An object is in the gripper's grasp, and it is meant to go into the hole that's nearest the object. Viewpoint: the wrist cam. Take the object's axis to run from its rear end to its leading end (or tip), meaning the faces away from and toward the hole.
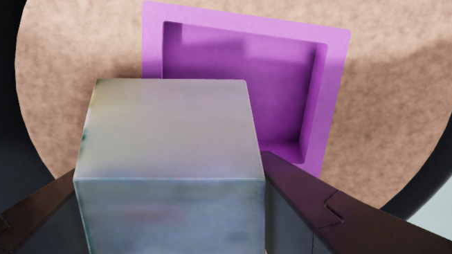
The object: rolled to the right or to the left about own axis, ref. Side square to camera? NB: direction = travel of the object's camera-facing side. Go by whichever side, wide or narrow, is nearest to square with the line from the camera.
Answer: Left
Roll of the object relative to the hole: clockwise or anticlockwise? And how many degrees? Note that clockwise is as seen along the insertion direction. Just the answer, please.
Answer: Anticlockwise, 7°
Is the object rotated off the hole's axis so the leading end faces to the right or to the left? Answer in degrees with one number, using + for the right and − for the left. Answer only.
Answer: -1
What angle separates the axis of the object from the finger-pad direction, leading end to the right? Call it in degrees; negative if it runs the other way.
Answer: 0
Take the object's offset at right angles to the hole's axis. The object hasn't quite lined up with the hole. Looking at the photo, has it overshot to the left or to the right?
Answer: It has overshot to the left.
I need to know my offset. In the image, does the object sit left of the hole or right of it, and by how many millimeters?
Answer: Left of it, 16.9 mm
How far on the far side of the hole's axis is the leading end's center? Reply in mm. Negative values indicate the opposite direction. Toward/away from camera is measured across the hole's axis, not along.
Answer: 7.8
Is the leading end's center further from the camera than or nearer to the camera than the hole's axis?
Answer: Further
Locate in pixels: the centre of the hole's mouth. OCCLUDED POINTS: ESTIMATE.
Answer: (238, 97)
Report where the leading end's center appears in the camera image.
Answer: (176, 133)
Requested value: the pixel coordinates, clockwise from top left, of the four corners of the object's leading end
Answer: (96, 77), (250, 73), (247, 183), (110, 187)
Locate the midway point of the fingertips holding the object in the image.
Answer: (184, 169)
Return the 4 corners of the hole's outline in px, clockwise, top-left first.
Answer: (163, 21), (334, 38), (303, 164), (152, 151)
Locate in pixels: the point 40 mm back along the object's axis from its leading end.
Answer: (174, 234)
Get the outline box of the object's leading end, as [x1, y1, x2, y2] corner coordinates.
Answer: [96, 73, 250, 187]
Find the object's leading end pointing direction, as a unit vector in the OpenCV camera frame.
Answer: [-0.03, -0.55, 0.83]
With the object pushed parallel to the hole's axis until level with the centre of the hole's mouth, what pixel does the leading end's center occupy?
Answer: (176, 125)
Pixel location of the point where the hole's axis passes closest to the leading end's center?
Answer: (239, 105)
